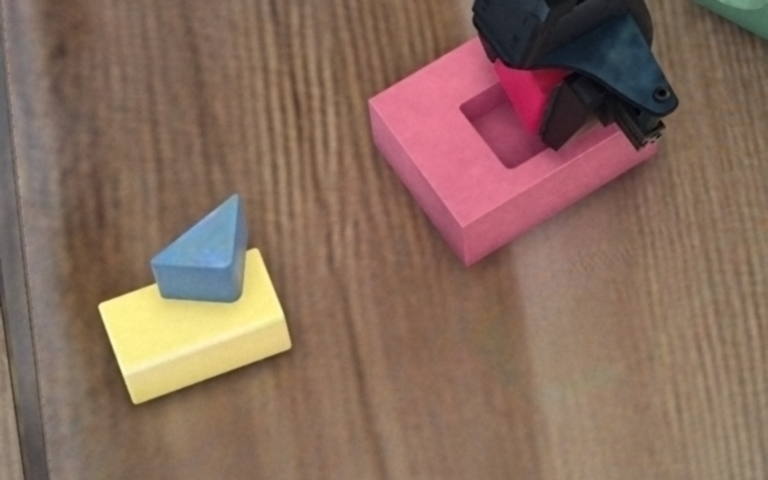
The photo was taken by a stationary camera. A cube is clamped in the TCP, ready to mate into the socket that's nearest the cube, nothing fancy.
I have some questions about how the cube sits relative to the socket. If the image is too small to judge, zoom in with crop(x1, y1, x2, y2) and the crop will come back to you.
crop(390, 0, 740, 350)
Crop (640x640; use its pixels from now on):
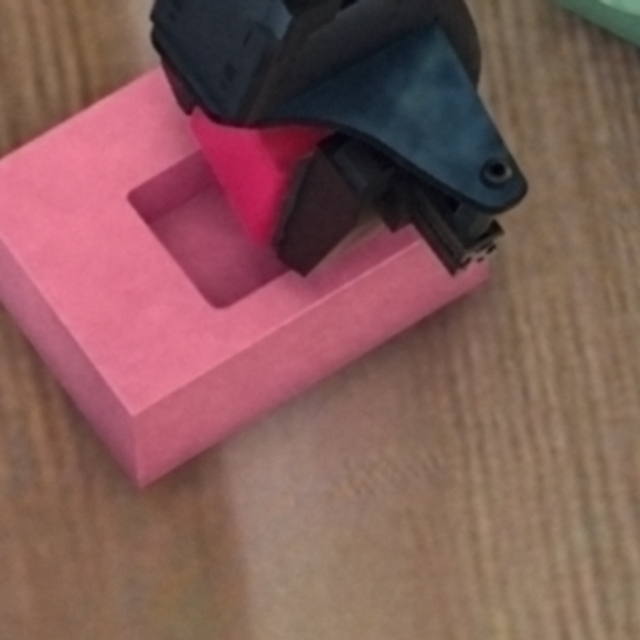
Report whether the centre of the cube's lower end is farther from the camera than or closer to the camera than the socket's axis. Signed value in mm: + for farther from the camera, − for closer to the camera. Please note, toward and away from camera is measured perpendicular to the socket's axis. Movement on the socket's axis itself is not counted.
8
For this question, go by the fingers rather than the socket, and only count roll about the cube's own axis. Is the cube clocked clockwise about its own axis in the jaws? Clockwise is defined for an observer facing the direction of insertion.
yes
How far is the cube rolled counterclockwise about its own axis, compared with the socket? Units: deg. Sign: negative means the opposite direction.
-7
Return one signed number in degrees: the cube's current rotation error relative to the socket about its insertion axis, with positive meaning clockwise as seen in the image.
7
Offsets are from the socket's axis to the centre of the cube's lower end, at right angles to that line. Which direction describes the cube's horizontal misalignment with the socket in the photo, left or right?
Right
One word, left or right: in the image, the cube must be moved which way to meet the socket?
left
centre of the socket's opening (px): (240,212)
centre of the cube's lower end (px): (288,161)
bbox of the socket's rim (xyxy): [123, 110, 357, 315]
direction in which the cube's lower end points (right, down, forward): [-0.14, 0.41, 0.90]
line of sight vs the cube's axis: 29°
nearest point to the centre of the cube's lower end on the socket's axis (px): (239,201)
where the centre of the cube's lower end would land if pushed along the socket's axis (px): (288,172)
